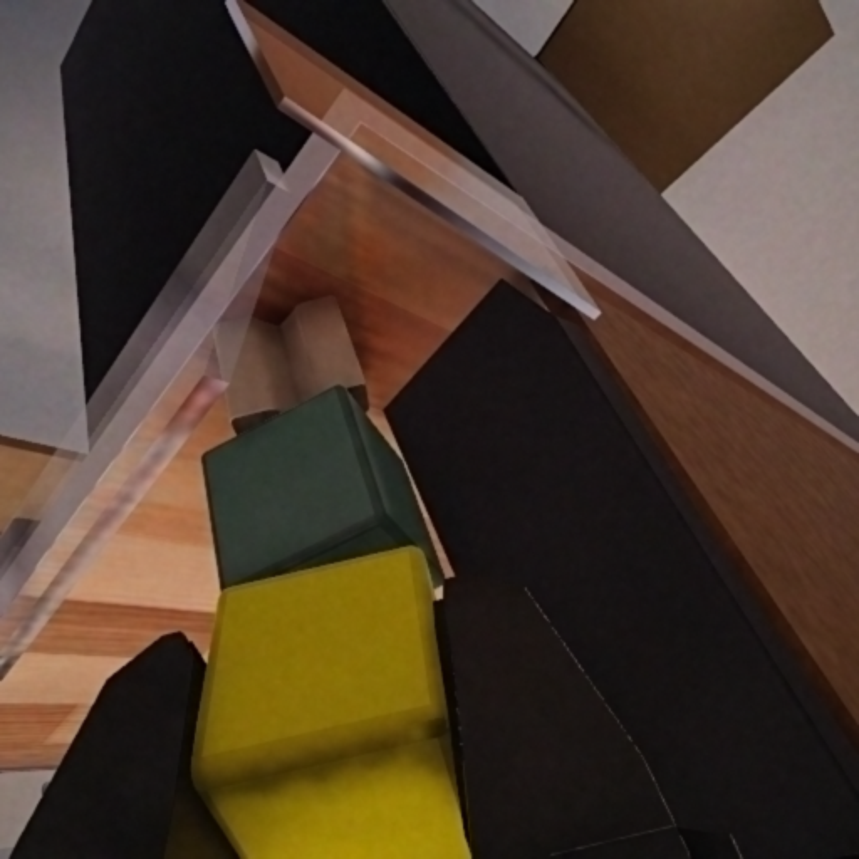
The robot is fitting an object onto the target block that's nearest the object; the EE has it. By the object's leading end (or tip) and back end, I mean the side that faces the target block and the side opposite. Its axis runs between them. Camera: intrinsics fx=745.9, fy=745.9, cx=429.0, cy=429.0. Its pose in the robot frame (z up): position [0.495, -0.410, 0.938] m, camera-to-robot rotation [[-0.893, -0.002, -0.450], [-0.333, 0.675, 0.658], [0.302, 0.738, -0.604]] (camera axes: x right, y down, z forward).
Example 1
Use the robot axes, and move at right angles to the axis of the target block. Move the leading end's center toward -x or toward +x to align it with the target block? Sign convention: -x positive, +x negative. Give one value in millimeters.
-1
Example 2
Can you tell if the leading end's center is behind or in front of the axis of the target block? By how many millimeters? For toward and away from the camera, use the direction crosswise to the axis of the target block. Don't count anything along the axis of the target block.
behind, 4 mm
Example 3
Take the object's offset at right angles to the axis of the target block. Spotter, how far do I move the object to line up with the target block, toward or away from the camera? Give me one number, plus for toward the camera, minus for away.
+4 mm
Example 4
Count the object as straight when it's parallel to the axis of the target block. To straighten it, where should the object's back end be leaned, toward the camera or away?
It should be leaned away from the camera.
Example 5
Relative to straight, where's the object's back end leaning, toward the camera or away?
It's leaning toward the camera.
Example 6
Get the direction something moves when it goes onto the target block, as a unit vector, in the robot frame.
[0.00, 0.00, -1.00]
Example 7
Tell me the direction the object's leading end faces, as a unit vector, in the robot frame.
[-0.27, 0.25, -0.93]
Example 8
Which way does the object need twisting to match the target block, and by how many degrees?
Counterclockwise, 14°
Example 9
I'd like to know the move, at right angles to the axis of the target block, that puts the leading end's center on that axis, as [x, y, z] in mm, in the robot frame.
[1.2, -3.9, 0.0]
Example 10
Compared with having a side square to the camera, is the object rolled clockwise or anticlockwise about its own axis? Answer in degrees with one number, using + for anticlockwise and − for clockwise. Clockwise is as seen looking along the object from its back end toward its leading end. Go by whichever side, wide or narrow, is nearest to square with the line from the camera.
11
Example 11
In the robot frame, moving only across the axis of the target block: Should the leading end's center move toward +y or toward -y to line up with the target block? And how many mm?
-y, 4 mm
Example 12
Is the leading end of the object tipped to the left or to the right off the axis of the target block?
right
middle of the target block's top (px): (343, 592)
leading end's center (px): (369, 700)
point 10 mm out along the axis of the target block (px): (357, 647)
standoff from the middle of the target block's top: 17 mm
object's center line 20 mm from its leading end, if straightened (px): (405, 836)
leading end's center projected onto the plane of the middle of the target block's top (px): (344, 603)
